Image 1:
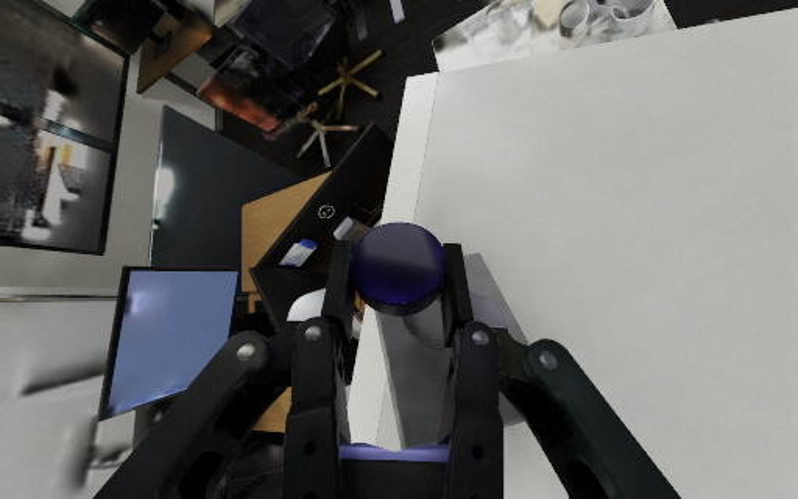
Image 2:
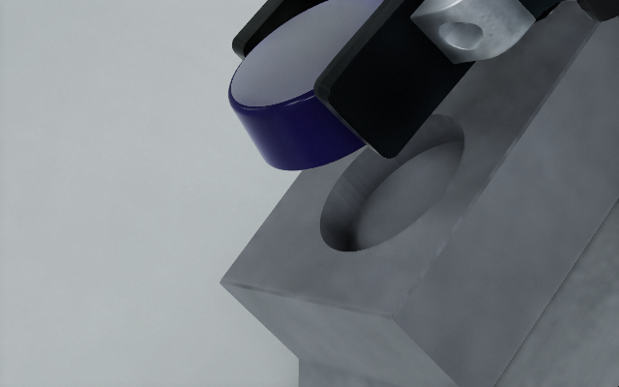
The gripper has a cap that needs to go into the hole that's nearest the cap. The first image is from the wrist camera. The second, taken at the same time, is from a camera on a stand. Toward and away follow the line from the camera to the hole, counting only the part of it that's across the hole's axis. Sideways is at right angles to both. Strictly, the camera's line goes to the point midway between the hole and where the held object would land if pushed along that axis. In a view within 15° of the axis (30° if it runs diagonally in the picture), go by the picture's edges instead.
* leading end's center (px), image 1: x=398, y=274
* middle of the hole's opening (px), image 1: x=439, y=310
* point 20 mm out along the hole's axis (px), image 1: x=445, y=291
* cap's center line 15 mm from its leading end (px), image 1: x=398, y=259
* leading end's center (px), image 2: x=344, y=109
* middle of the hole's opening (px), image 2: x=390, y=182
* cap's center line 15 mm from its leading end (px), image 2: x=308, y=54
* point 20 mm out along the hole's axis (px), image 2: x=337, y=125
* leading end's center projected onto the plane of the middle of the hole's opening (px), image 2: x=436, y=209
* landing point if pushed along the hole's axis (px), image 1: x=396, y=308
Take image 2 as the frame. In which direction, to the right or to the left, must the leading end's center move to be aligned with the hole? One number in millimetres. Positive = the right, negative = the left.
-3.5
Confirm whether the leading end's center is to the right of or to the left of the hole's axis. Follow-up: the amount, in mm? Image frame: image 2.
right, 3.5 mm
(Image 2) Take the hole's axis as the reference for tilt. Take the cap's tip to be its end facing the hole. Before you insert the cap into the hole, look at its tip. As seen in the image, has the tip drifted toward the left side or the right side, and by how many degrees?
The left side, 10 degrees
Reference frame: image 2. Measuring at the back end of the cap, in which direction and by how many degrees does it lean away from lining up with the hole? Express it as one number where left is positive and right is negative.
-10°
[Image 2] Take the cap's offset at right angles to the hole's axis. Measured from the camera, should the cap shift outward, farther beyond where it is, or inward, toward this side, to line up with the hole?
Outward
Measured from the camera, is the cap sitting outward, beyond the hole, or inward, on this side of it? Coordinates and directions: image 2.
Inward
